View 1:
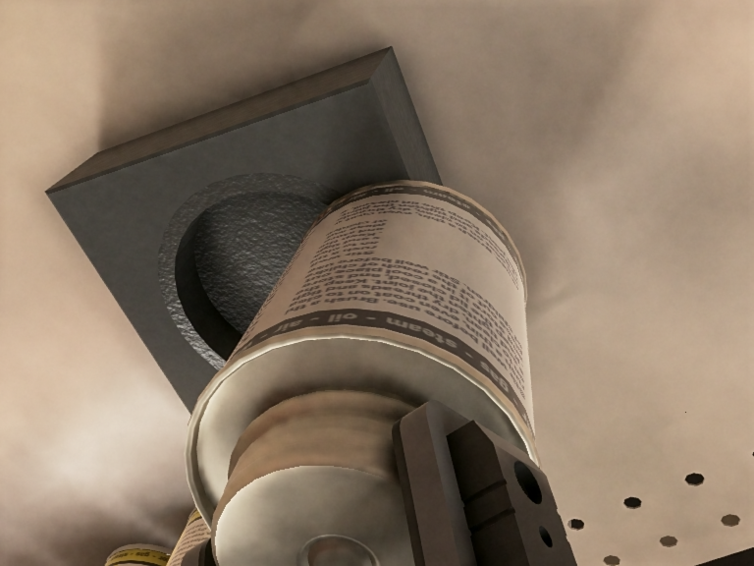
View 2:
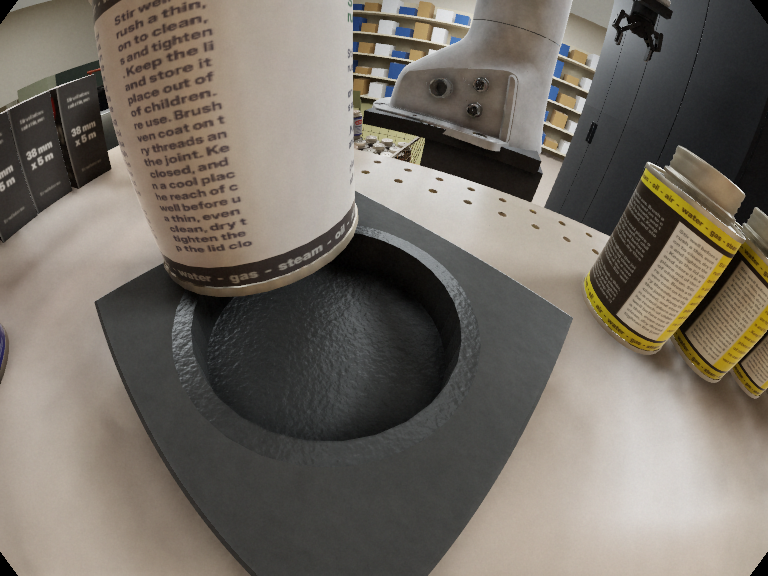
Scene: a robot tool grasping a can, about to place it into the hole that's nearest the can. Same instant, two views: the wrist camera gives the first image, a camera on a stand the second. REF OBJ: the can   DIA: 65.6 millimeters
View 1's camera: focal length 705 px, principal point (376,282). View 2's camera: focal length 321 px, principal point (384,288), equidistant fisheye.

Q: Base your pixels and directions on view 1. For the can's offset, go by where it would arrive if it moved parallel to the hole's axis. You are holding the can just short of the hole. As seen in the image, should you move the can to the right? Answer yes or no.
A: No
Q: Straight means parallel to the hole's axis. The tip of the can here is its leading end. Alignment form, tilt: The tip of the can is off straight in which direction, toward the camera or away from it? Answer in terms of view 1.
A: The tip is off straight by 7° away from the camera.
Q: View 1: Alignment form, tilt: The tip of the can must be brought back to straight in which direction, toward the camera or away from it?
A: The tip must be brought back 7° toward the camera.
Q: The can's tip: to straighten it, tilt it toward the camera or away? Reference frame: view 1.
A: Toward, by 7°.
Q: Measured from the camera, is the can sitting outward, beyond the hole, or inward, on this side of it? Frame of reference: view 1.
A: Inward
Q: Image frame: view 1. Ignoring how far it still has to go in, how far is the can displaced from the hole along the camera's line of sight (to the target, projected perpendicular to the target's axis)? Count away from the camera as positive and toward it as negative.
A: -22.6 mm
